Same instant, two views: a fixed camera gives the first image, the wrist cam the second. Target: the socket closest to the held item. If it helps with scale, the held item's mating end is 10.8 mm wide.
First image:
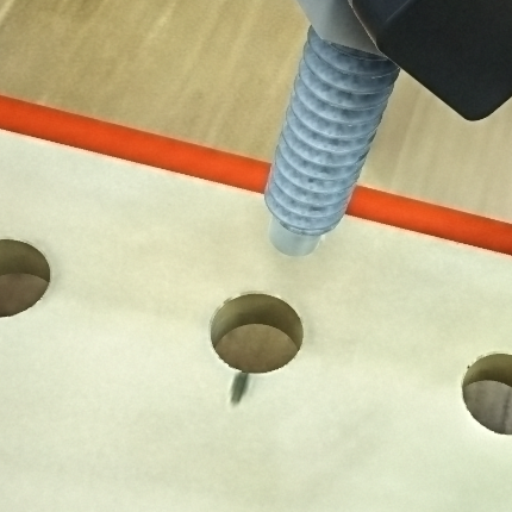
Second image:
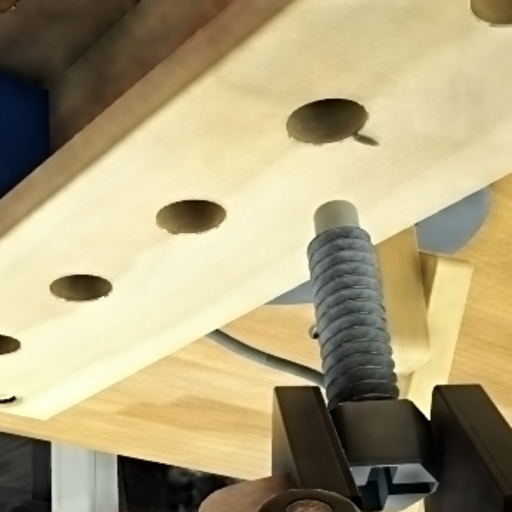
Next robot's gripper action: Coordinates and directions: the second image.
Swing the held item's back end 2.0° left and 9.5° away from the camera, pivoting on its leading end. Shift the held item 5.7 mm away from the camera. Then push it straight in.
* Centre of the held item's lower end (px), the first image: [292, 238]
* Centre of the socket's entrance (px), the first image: [257, 331]
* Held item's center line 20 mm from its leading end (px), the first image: [325, 139]
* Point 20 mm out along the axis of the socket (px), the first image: [259, 260]
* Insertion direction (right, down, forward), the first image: [-0.17, 0.49, 0.85]
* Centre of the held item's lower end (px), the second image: [334, 212]
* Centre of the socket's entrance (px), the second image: [326, 123]
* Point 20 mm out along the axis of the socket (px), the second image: [337, 222]
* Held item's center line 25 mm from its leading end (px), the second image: [353, 338]
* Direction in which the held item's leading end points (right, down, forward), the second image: [-0.03, -0.87, 0.49]
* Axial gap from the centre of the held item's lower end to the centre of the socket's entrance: 21.0 mm
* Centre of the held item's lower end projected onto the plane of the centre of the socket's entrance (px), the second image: [323, 105]
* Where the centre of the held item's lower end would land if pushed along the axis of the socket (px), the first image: [287, 313]
